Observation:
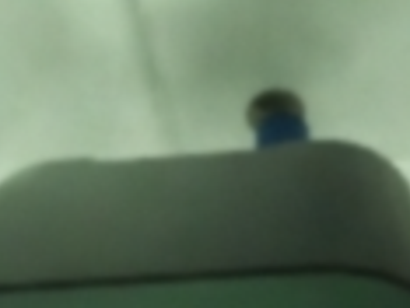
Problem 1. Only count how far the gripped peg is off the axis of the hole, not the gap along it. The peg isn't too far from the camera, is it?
Yes, it is.
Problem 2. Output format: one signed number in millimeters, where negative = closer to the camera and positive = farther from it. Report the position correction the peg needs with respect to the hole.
-4.3
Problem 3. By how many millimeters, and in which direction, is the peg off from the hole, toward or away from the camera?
4.3 mm away from the camera
